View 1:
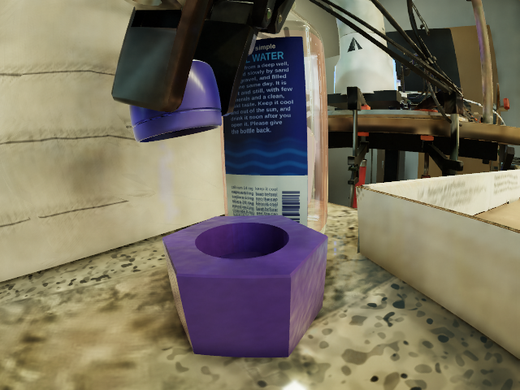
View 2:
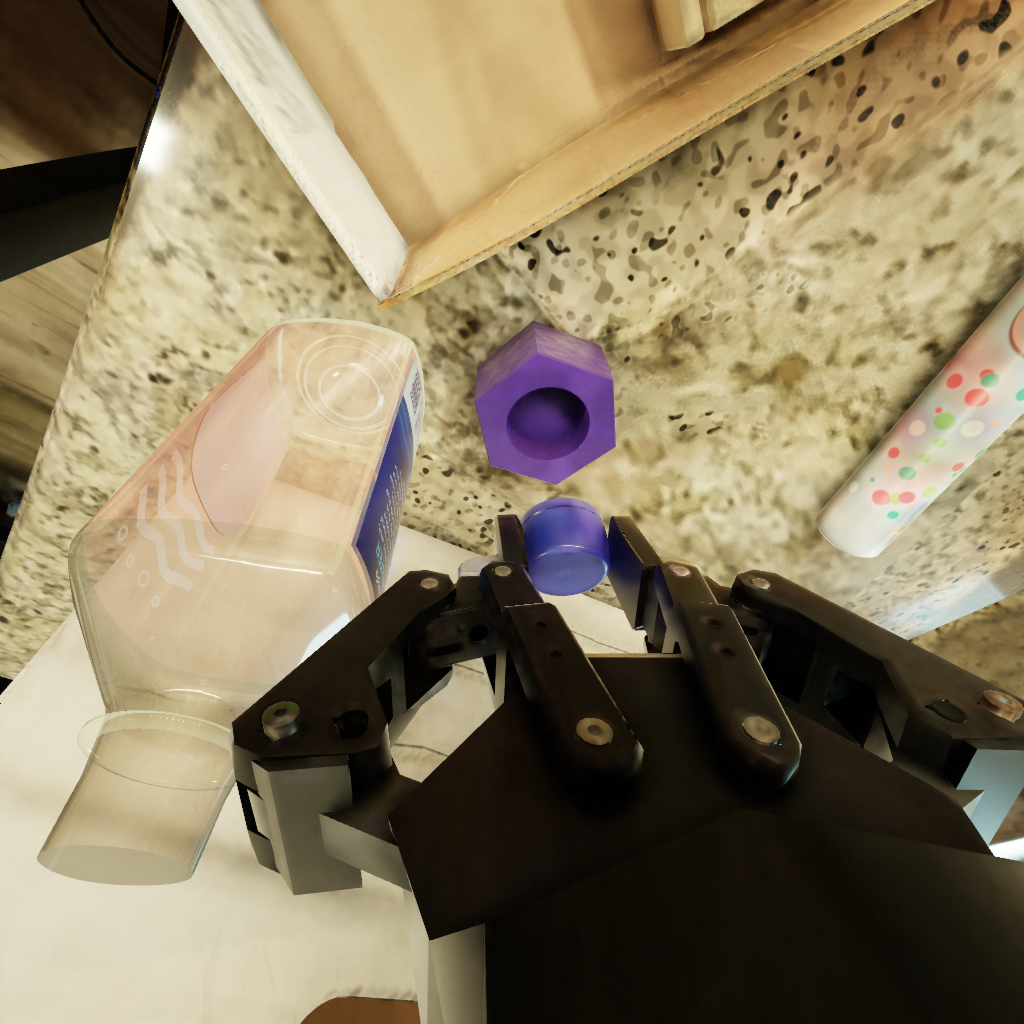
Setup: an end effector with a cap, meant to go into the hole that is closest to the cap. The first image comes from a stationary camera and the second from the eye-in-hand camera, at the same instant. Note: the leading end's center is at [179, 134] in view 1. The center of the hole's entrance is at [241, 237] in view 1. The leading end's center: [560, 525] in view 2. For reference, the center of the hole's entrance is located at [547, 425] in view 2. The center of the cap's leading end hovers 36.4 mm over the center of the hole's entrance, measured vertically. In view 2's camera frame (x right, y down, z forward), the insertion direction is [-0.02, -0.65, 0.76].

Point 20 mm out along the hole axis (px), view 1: [238, 180]
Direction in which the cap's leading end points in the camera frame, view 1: [0.16, 0.97, 0.21]
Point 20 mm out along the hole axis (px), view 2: [551, 454]
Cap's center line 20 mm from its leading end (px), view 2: [566, 570]
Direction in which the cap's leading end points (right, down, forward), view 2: [-0.04, -0.74, 0.68]
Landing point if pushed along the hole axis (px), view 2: [552, 466]
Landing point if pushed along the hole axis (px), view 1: [188, 236]
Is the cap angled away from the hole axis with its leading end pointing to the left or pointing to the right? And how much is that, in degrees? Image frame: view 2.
0°
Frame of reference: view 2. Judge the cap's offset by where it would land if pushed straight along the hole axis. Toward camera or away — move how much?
20 mm toward the camera.
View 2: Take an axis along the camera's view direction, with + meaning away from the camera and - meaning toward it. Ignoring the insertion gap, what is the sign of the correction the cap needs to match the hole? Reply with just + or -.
-
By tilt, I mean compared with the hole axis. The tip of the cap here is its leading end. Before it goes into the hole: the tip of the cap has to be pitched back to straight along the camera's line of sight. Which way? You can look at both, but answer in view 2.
Away from the lens
